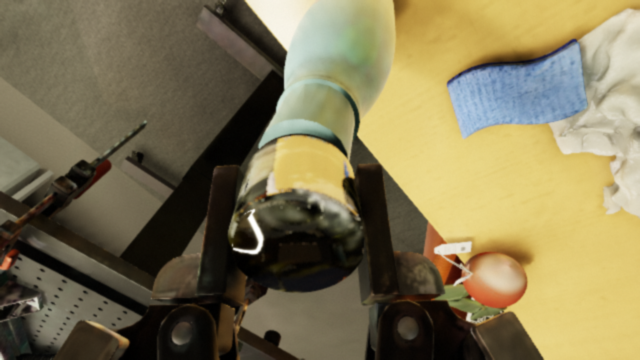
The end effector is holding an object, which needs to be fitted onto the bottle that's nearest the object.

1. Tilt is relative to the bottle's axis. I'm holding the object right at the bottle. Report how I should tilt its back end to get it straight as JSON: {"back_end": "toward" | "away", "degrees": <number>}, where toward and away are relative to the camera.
{"back_end": "away", "degrees": 6.9}
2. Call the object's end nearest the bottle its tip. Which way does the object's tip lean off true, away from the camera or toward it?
Away
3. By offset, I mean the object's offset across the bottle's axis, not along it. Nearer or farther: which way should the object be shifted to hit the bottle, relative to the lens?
Nearer
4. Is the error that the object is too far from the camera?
Yes
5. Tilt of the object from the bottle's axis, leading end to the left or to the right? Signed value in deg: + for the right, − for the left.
-10.6
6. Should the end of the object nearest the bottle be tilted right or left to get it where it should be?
right
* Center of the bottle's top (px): (302, 161)
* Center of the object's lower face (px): (300, 180)
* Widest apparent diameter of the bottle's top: 92 px
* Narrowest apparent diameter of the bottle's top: 74 px
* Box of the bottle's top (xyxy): [257, 119, 348, 196]
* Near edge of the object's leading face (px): (315, 135)
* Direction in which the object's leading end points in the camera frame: [-0.05, -0.56, 0.83]
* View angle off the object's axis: 34.2 degrees
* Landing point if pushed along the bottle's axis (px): (302, 173)
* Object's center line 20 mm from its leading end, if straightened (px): (285, 219)
